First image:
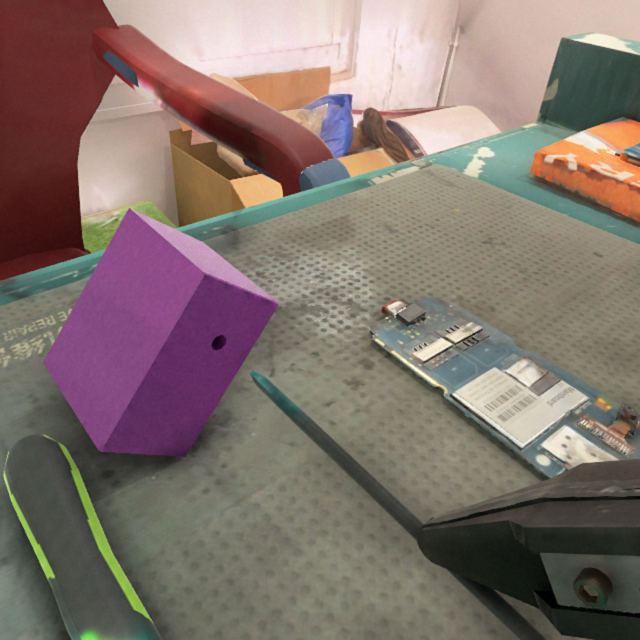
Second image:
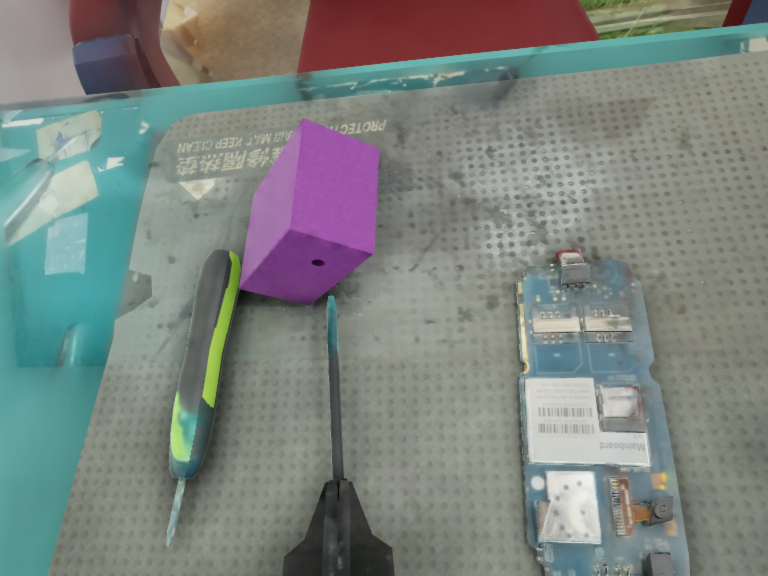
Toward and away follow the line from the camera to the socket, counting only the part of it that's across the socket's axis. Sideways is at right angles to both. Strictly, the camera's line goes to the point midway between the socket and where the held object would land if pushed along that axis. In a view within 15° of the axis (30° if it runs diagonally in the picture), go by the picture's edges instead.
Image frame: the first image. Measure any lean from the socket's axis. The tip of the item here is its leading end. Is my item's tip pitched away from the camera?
No.
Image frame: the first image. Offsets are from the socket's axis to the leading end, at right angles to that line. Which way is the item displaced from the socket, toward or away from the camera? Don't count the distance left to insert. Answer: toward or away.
away
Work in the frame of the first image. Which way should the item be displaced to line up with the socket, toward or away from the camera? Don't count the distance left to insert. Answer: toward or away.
toward
